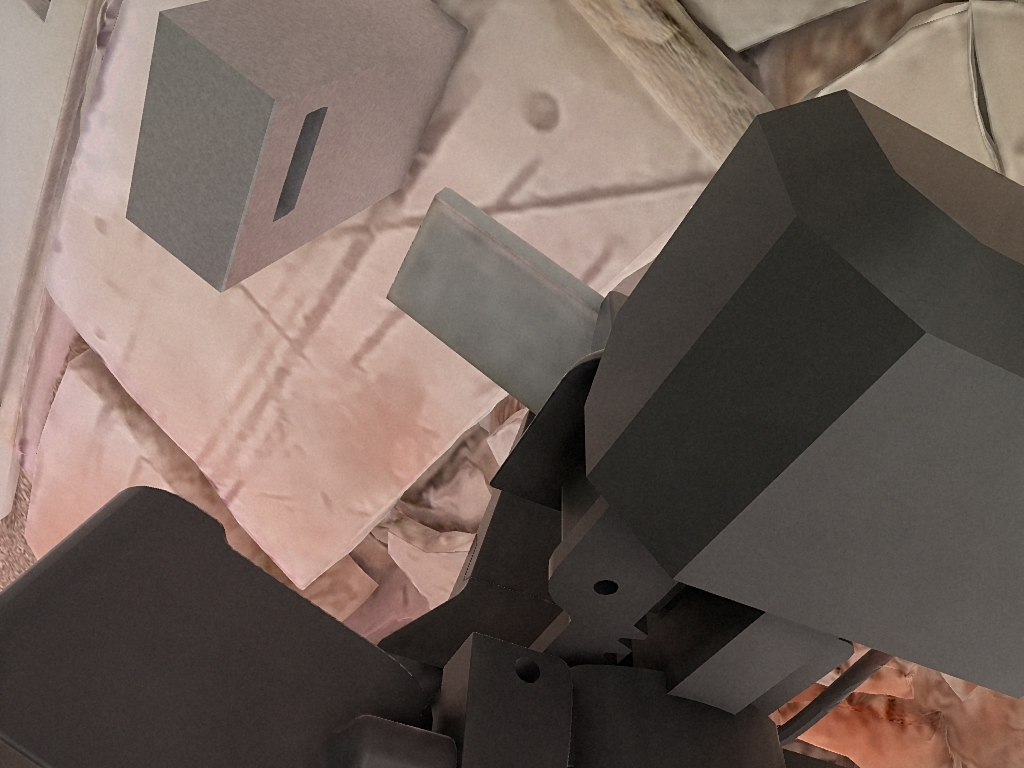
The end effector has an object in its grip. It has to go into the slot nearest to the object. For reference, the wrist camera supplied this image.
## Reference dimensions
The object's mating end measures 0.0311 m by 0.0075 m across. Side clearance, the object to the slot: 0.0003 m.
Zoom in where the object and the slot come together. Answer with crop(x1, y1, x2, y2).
crop(170, 10, 580, 420)
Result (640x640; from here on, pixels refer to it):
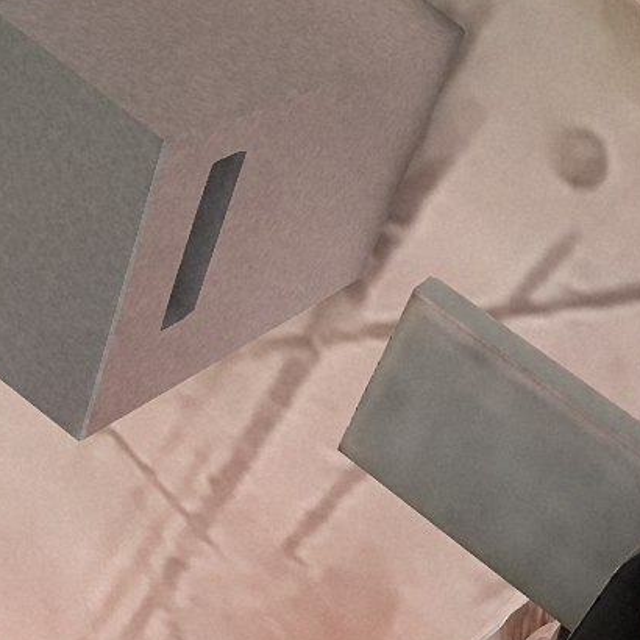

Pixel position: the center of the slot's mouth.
(201, 243)

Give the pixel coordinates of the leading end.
(382, 363)

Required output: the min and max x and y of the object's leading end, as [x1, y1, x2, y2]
[334, 275, 431, 448]

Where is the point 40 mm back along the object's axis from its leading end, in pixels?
(603, 526)

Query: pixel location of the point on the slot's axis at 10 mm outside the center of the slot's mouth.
(253, 283)

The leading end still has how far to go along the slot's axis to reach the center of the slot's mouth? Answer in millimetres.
33.5 mm

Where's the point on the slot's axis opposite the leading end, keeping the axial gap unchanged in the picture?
(376, 378)

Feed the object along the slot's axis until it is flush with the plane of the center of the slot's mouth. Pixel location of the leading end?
(205, 227)

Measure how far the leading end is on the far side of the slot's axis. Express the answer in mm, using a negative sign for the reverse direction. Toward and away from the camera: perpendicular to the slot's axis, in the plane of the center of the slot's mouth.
-2.4

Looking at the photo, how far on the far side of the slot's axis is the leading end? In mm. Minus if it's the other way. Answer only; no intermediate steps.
-2.4

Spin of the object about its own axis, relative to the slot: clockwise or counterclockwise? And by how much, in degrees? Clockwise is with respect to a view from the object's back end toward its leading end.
Clockwise, 3 deg

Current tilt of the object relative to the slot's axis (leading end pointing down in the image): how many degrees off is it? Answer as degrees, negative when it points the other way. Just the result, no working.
+1
